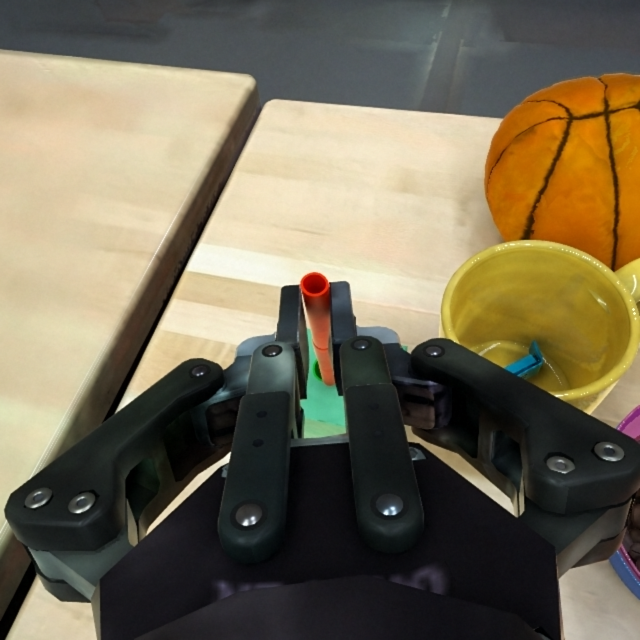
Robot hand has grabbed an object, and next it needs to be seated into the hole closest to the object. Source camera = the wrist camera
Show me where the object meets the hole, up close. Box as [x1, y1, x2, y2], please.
[270, 320, 370, 420]
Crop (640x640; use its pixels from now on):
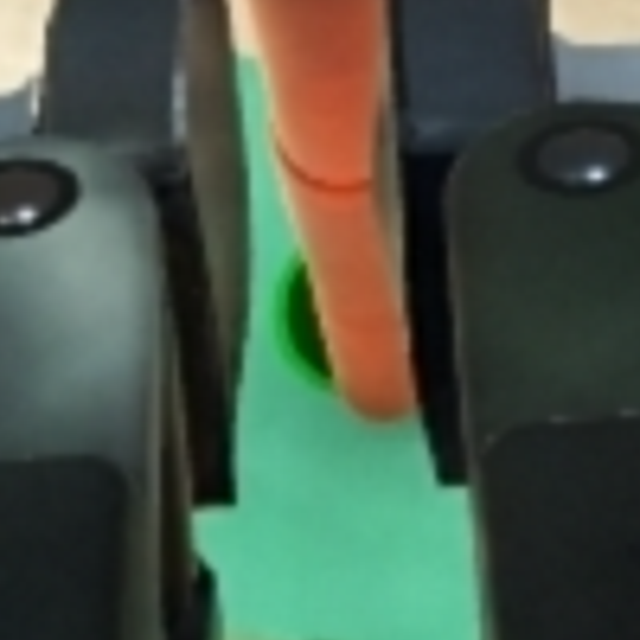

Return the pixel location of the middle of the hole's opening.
(368, 305)

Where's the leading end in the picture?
(385, 366)

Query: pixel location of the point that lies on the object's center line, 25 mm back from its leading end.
(375, 306)

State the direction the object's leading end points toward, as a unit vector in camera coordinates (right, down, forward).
[0.05, 0.29, 0.96]

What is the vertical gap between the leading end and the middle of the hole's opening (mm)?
2.4

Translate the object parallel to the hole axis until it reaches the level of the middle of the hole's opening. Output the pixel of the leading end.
(388, 378)

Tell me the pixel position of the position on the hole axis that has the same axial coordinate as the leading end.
(365, 293)

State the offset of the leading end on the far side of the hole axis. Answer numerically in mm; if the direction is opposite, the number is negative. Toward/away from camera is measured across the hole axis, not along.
-7.4

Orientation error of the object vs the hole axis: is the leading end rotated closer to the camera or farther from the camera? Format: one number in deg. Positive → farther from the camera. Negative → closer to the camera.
15

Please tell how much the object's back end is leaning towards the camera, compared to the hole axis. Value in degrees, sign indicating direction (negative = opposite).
15
